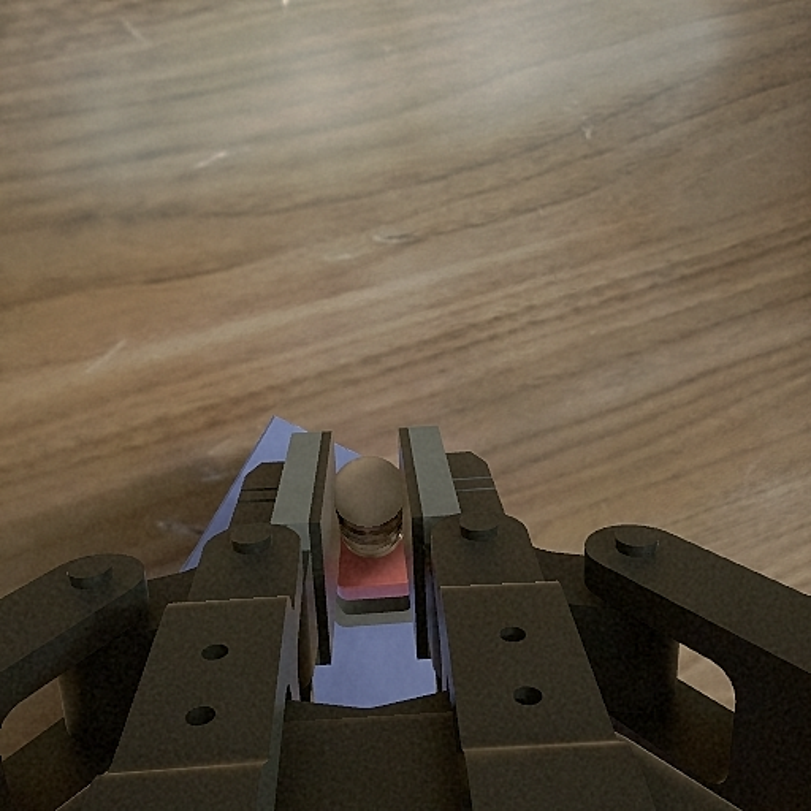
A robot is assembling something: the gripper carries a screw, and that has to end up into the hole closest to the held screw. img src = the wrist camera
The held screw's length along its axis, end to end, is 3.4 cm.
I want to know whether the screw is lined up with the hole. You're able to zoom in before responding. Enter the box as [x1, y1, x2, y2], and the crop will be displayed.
[250, 450, 510, 710]
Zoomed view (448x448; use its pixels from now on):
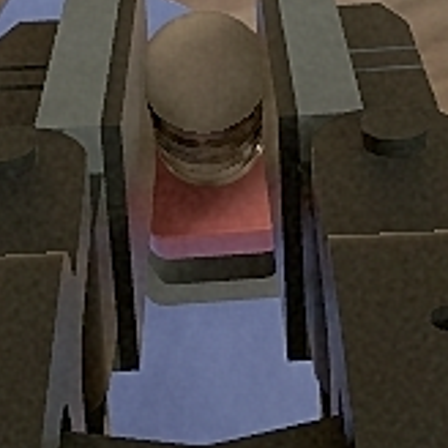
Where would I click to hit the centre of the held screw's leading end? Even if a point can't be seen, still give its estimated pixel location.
(211, 160)
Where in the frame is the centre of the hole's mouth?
(213, 187)
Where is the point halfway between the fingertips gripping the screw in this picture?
(204, 85)
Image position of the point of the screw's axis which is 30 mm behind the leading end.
(204, 79)
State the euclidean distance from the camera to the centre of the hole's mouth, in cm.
20.3 cm
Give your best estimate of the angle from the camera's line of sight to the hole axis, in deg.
15°
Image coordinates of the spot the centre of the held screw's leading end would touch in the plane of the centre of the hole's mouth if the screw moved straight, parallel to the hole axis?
(216, 202)
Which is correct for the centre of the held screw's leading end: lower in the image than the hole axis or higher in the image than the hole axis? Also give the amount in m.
Lower, 0.0019 m
